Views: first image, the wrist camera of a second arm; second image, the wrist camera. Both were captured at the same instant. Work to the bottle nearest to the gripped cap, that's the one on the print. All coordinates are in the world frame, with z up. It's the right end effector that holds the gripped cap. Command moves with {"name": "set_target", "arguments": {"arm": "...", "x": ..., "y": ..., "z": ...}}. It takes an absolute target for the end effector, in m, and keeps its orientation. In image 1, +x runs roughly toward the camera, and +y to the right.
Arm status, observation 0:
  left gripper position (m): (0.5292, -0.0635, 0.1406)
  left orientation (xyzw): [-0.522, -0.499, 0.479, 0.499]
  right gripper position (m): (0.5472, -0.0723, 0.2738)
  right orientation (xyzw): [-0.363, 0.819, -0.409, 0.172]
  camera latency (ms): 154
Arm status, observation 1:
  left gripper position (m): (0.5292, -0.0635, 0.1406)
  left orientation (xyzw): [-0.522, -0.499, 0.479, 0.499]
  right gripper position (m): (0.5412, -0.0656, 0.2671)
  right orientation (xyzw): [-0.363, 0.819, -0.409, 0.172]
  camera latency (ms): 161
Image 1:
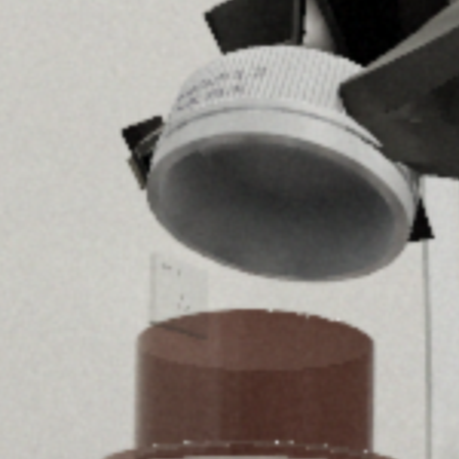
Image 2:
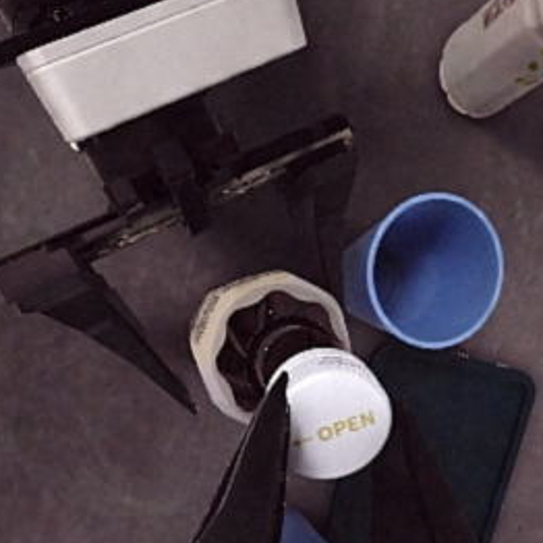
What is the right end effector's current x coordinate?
0.5412
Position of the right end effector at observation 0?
(0.5472, -0.0723, 0.2738)
